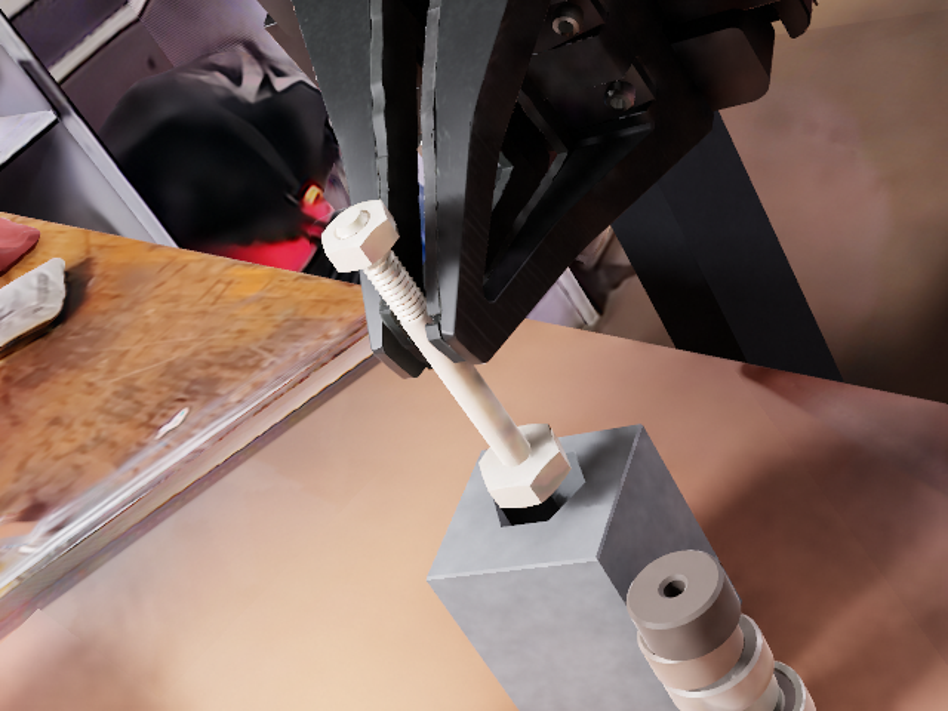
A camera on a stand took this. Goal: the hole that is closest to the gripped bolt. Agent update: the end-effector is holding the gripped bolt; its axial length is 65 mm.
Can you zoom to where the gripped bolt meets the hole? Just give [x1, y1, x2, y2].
[250, 150, 770, 670]
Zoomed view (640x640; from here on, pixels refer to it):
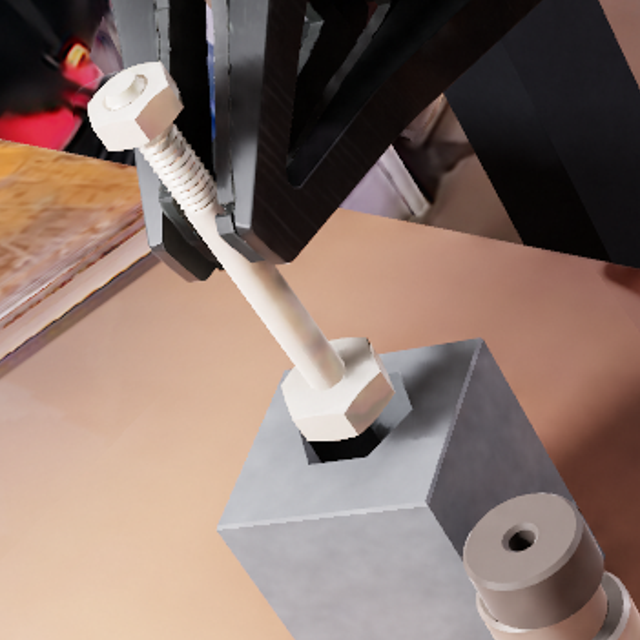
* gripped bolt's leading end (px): (347, 402)
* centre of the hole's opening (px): (354, 417)
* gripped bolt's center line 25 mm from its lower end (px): (267, 291)
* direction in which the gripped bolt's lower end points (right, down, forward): [0.47, 0.67, 0.57]
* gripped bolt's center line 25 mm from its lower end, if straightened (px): (269, 279)
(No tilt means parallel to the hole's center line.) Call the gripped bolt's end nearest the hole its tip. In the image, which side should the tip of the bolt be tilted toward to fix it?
Left
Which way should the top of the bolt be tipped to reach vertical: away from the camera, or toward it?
away
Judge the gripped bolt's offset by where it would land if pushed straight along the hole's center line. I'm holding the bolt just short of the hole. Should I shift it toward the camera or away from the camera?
I should shift it away from the camera.
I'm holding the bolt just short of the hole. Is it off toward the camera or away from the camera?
It's off toward the camera.
